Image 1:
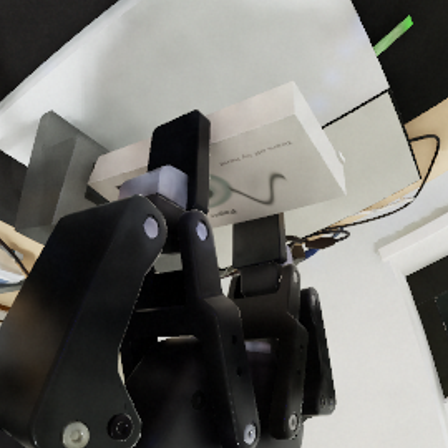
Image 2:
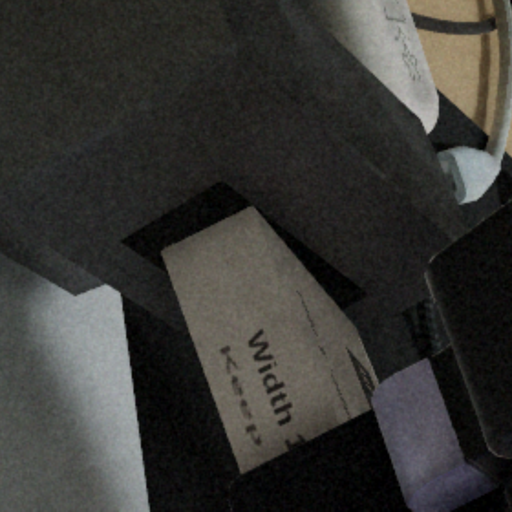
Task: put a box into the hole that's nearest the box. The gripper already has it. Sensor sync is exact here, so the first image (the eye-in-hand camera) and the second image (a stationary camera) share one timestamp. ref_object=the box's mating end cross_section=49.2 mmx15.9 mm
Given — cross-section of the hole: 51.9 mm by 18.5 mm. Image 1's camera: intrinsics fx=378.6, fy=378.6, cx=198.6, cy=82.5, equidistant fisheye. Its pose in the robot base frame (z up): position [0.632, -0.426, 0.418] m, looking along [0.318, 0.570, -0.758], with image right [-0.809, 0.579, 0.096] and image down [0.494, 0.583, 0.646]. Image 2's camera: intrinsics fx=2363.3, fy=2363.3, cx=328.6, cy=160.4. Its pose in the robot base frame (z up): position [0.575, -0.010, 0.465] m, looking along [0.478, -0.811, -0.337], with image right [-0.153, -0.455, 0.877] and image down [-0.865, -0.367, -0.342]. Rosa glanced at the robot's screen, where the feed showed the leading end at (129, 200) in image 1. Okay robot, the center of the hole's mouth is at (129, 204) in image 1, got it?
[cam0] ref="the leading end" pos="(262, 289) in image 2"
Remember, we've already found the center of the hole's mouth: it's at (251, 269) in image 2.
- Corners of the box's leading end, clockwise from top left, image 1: (98, 156), (165, 212), (159, 238), (86, 184)
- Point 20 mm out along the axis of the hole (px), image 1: (161, 196)
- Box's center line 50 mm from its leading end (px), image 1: (220, 175)
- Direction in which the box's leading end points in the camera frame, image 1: [-0.81, 0.36, 0.46]
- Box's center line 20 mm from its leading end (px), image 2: (303, 395)
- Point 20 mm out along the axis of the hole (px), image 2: (290, 373)
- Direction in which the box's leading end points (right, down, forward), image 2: [-0.33, -0.78, 0.53]
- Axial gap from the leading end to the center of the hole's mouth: 3 mm
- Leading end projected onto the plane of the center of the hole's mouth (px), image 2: (257, 276)
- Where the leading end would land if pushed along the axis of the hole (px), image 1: (125, 200)
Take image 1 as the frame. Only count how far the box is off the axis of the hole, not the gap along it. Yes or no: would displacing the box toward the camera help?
No
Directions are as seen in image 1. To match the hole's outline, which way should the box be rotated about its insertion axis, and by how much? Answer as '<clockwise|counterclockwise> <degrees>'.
counterclockwise 7
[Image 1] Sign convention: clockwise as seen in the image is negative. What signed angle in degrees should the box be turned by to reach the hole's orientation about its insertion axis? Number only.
7
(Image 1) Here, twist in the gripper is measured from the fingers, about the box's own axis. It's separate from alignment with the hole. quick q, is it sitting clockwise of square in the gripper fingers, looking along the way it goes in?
yes
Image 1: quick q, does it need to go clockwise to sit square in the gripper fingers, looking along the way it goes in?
no
